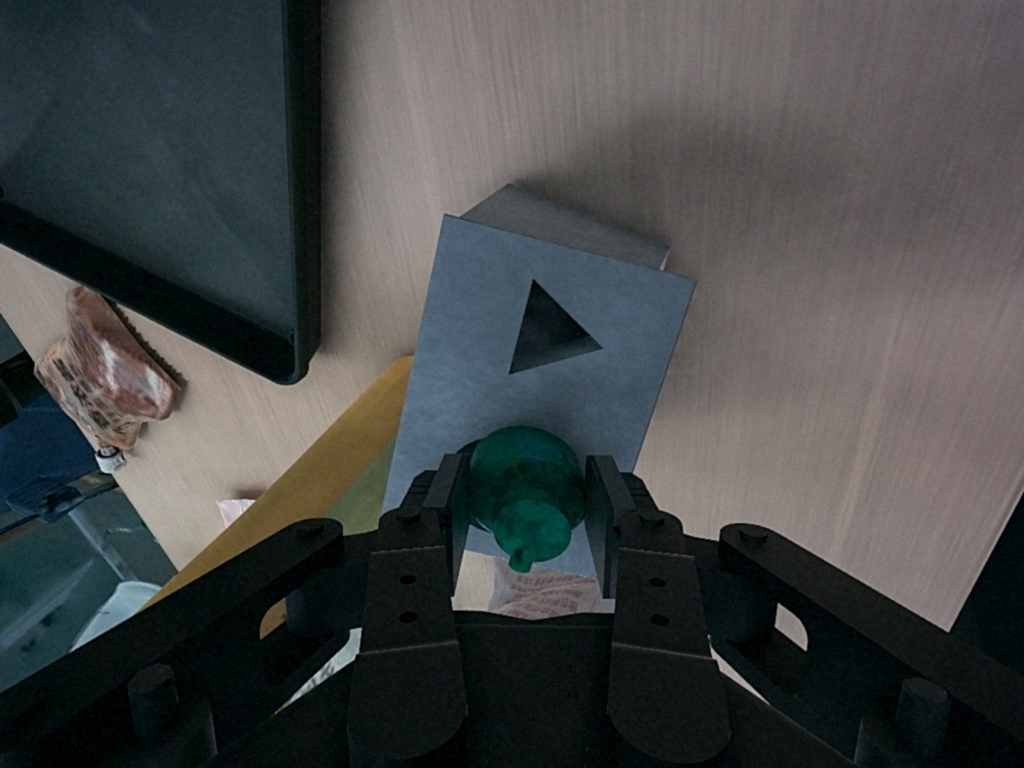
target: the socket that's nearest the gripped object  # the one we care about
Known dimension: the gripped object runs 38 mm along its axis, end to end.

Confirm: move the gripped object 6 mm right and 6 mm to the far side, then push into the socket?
Not yet. That move goes the wrong way. Move the gripped object 6 mm left and 6 mm to the far side. Then guide it straight in.
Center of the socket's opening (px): (506, 487)
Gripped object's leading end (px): (527, 470)
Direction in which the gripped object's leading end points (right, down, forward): [-0.01, -0.28, 0.96]
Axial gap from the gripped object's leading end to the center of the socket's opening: 0 mm
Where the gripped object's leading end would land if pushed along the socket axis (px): (527, 469)
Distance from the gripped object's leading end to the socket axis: 9 mm
